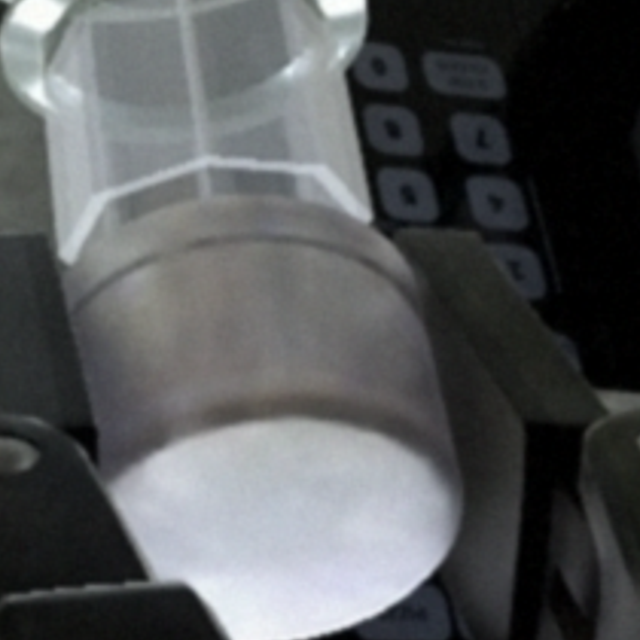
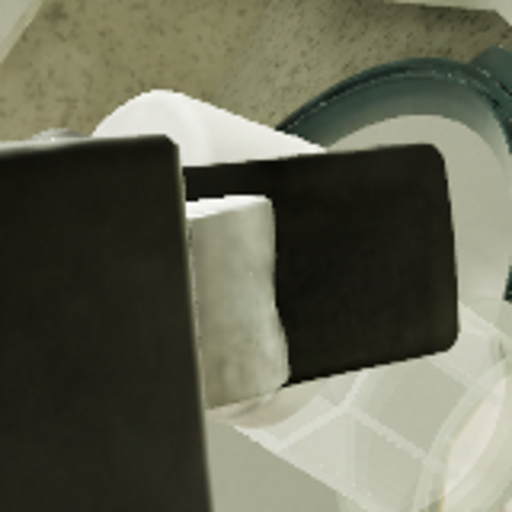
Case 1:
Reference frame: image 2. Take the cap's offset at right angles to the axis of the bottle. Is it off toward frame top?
Yes
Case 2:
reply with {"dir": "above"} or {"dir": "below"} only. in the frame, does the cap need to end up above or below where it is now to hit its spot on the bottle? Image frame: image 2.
{"dir": "below"}
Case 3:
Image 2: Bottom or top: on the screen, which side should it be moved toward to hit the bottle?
bottom
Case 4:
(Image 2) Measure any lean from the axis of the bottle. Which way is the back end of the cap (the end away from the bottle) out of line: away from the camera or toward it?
Toward it
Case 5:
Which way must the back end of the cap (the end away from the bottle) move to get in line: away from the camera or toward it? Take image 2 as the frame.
Away from the camera
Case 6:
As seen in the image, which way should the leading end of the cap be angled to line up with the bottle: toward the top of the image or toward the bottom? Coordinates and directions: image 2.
bottom
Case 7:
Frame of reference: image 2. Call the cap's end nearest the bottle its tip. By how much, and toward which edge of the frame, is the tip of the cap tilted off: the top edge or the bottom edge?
12° toward the top edge
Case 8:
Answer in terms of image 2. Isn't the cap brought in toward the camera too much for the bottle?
No
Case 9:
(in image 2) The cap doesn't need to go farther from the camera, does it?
No, it doesn't.
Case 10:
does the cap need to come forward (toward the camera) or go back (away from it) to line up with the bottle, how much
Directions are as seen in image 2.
forward, 1.7 mm
